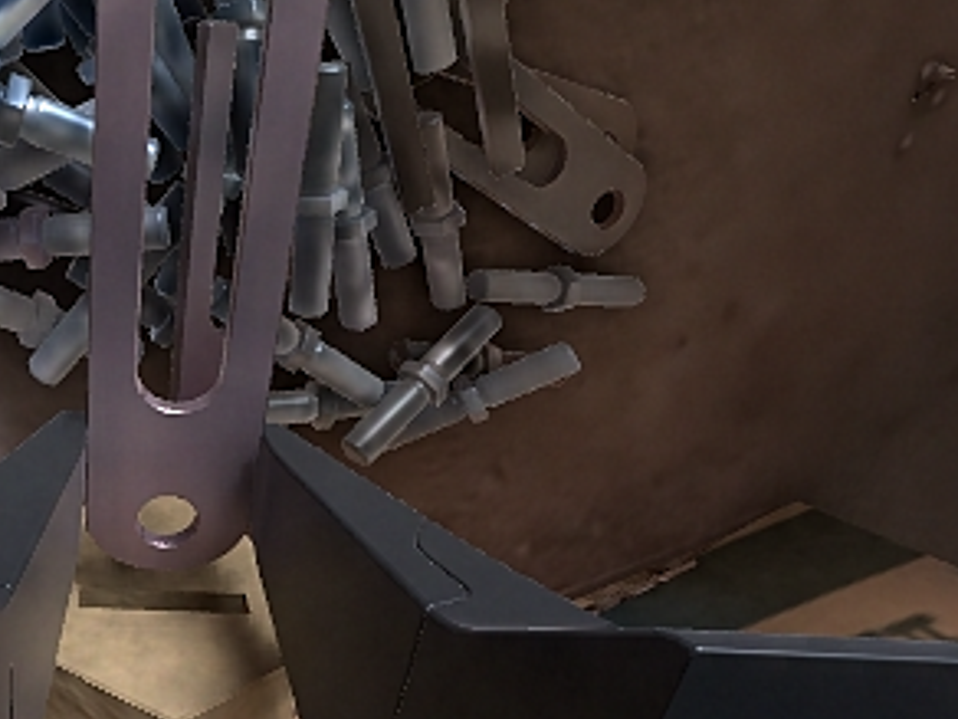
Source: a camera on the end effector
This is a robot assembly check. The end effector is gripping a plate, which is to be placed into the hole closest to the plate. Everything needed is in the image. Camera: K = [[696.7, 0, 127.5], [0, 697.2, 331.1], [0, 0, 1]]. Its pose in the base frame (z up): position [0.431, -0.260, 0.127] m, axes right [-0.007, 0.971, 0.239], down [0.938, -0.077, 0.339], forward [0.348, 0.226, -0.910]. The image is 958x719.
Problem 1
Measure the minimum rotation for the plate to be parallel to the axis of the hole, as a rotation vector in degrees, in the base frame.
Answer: [0, -4, -2]
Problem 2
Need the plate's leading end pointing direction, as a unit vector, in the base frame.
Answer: [1.00, -0.02, -0.07]
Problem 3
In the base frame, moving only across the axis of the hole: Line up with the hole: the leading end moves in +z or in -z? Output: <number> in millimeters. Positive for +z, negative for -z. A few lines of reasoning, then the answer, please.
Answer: Move right ≈ 0.7 mm, along [0.05, 0.94, 0.34]
Move away from the camera ≈ -1.9 mm, along [0.02, 0.34, -0.94]
z: 0.7 × 0.34 + -1.9 × -0.94 = 2.0 mm
=> +2.0
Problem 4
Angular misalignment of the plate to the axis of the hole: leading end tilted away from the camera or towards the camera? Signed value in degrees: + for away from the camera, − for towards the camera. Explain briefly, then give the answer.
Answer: Leading end at (162, 565)
50 mm back along its center line: (187, 274)
If it were straight, that would be at (189, 267)
The difference has a component of 6.8 px towards the camera
At about 1.81 px/mm, that's 6.8 / 1.81 = 3.8 mm
Its back end leans asin(3.8 / 50) = 4° that way, so its leading end points away from the camera
=> +4
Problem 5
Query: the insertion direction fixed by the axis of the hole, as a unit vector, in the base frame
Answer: [1.00, -0.05, 0.00]
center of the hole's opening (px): (163, 600)
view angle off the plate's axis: 48°
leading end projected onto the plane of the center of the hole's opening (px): (159, 592)
